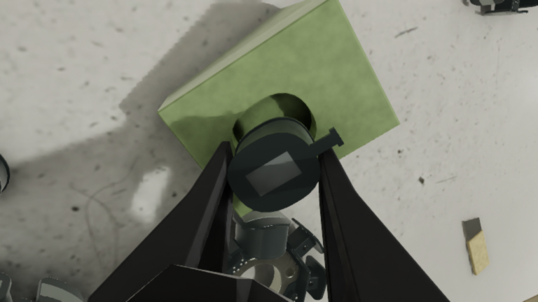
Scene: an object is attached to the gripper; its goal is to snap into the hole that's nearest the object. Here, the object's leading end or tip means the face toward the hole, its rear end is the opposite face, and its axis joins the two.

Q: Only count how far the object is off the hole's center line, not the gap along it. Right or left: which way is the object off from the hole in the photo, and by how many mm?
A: Left, 1.7 mm
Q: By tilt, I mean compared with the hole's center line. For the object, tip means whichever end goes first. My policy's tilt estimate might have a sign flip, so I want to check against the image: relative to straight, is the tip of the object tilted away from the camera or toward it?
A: The tip is tilted away from the camera.
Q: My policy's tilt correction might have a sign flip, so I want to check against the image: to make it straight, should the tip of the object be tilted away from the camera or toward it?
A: The tip should be tilted toward the camera.
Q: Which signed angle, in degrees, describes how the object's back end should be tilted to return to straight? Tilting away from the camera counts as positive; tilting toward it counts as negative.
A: +3°
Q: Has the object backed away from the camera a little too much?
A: Yes
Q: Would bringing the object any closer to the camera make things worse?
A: No
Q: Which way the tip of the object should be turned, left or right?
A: It should be turned to the left.
